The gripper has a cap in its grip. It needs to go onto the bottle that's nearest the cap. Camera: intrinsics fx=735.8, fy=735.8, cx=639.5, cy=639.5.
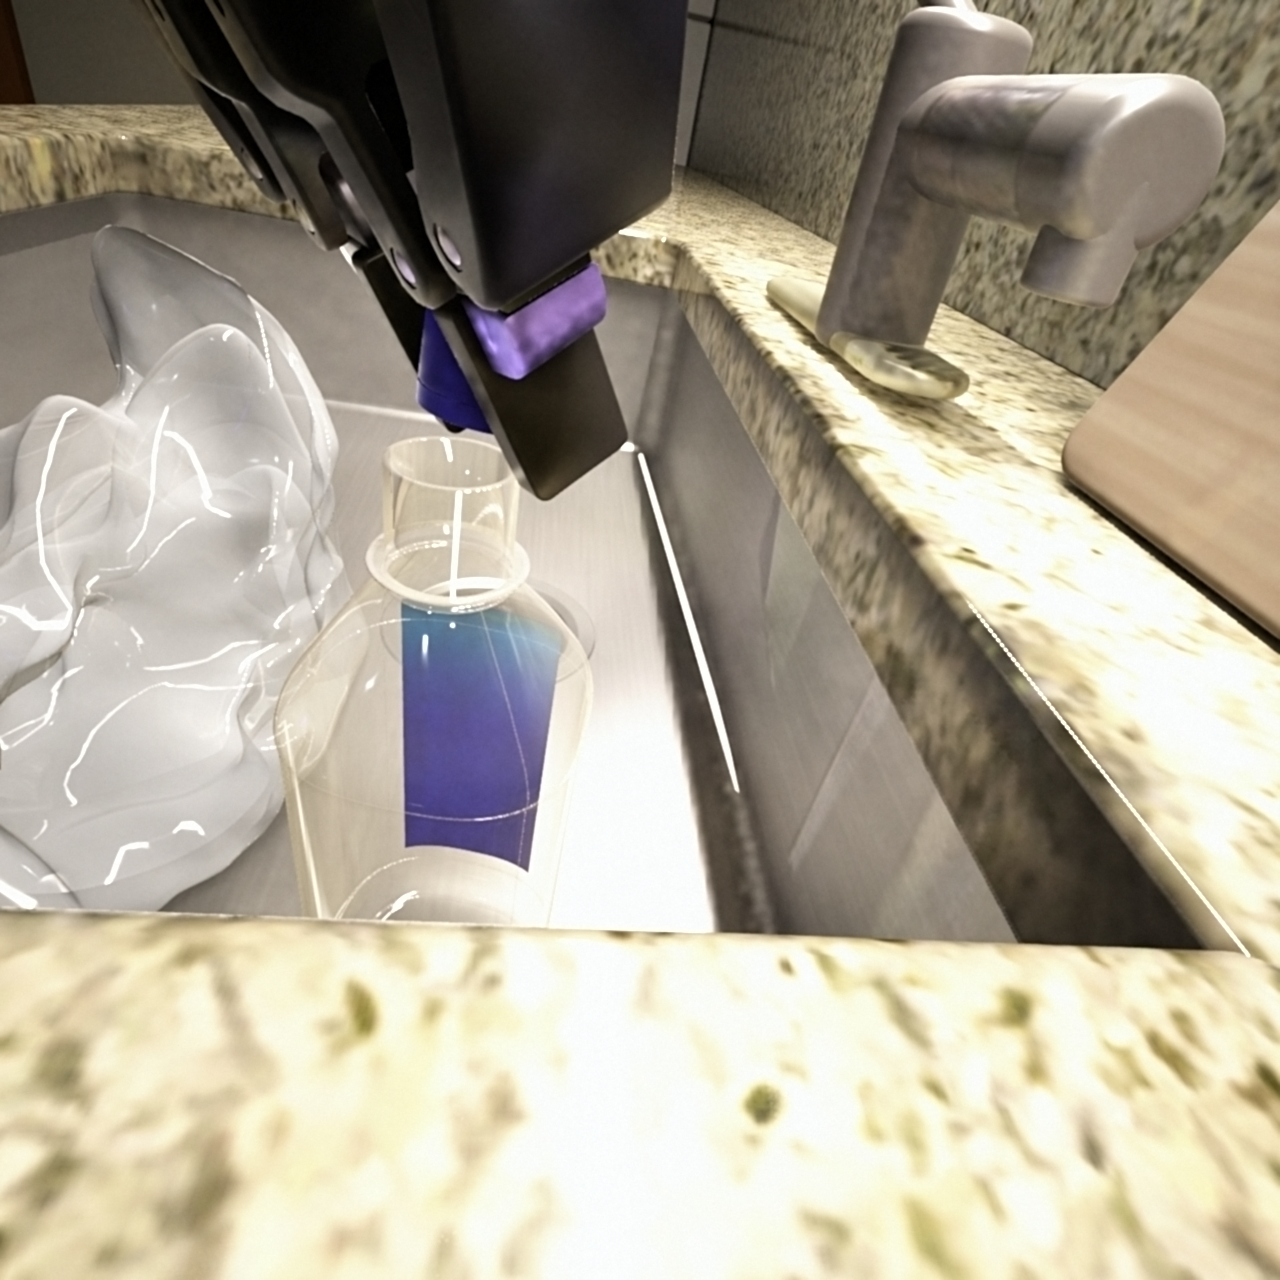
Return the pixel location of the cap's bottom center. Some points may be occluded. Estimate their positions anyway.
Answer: (497, 413)
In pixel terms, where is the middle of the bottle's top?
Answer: (452, 462)
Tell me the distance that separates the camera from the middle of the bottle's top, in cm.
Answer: 14.6 cm
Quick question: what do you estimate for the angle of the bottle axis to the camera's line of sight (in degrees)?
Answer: 67°
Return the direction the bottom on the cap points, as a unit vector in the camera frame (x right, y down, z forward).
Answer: [-0.23, 0.84, 0.49]
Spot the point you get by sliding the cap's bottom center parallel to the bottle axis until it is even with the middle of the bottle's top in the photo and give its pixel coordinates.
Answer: (495, 452)
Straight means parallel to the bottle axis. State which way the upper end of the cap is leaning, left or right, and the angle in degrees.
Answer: Right, 4 degrees
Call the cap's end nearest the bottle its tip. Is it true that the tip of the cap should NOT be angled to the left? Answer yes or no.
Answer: yes
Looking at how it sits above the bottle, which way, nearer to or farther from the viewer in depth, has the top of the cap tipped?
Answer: Away from the viewer
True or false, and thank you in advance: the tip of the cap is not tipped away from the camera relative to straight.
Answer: True
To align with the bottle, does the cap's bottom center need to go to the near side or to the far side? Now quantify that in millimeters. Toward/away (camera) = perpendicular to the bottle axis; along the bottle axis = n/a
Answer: near side, 6.8 mm
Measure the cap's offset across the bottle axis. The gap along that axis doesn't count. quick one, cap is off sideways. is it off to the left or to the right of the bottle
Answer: to the right
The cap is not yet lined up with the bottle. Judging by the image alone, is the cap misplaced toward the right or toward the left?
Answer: Toward the right
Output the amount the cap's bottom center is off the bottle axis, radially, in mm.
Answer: 10.3 mm
